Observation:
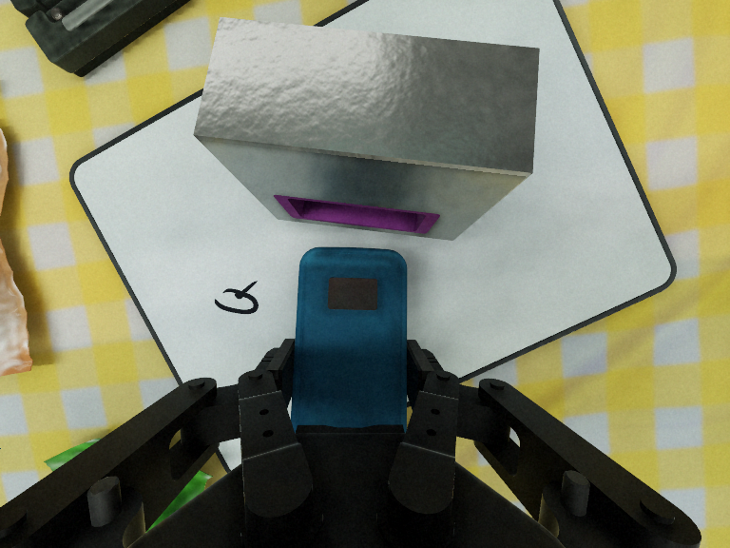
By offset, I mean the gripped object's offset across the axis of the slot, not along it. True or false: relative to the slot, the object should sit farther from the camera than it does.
False

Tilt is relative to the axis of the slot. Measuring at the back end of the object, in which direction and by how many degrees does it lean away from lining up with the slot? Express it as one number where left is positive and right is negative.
-6.0°

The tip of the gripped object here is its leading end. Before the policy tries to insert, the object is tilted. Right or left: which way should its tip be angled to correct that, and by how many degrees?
Right, 6.0 degrees
